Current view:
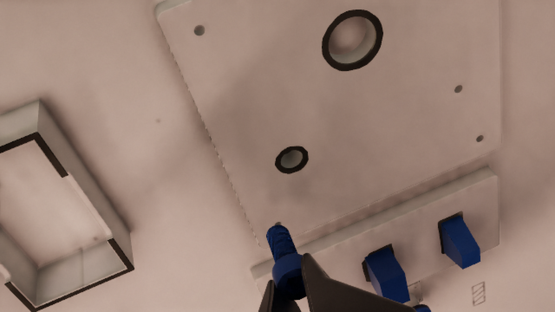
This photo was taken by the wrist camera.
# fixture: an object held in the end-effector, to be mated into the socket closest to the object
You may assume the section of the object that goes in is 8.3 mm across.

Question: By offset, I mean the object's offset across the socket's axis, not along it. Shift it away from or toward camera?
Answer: Toward

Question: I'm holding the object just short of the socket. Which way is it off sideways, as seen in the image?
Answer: Left.

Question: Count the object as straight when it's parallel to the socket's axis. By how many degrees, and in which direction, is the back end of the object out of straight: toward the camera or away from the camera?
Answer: 10°, toward the camera

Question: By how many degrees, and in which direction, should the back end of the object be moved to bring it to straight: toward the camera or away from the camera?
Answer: 10°, away from the camera

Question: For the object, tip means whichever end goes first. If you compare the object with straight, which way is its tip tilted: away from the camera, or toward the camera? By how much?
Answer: Away from the camera, 10 degrees
